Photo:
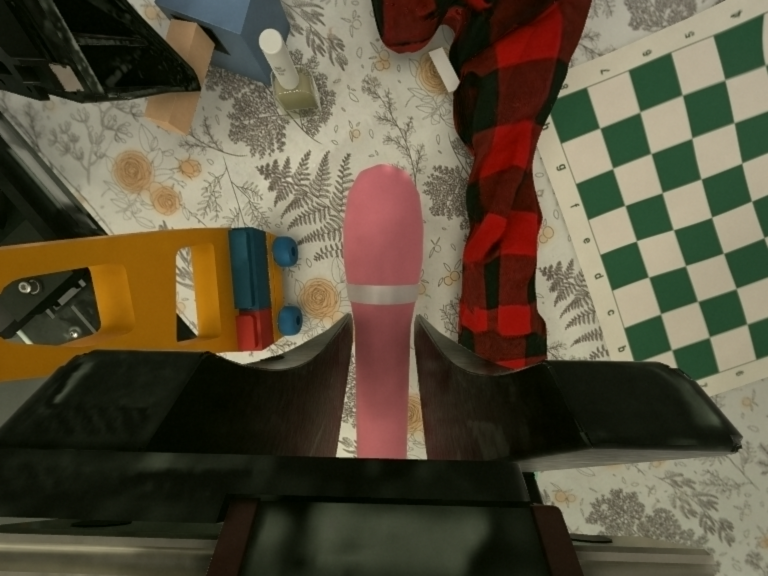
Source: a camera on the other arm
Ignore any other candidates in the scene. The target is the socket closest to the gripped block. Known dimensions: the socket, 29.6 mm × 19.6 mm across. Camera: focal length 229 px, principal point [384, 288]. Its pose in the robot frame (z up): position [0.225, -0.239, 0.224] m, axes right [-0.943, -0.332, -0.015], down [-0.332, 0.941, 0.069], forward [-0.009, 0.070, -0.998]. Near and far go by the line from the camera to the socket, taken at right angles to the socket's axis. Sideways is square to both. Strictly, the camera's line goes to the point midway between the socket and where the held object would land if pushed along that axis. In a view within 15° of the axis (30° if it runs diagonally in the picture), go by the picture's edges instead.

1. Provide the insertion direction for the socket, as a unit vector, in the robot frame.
[0.00, -1.00, 0.00]
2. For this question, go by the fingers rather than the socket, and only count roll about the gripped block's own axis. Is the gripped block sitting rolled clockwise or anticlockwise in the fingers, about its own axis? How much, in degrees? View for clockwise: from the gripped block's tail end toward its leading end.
Anticlockwise, 1 degree
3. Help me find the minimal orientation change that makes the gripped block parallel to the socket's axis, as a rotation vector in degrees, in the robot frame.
[-1, 0, 0]
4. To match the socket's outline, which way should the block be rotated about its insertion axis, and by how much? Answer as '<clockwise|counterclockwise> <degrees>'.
clockwise 11
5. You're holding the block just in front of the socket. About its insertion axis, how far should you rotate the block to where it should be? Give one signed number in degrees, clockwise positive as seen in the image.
+11°
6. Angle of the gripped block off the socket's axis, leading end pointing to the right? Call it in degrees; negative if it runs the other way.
1
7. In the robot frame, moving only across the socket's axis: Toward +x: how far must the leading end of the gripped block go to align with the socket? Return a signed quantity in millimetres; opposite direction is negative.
-3
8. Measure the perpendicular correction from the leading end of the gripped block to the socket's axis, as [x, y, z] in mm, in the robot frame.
[-2.8, 0.0, -4.2]
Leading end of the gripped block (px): [193, 31]
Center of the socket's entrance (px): [202, 36]
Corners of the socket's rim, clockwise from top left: [172, 15], [210, 29], [228, 54], [194, 41]
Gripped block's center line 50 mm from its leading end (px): [175, 95]
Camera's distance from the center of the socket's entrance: 30.5 cm
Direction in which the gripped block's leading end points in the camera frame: [0.33, -0.94, -0.05]
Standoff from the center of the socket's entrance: 2 mm
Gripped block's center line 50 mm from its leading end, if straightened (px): [176, 96]
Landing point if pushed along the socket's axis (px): [194, 29]
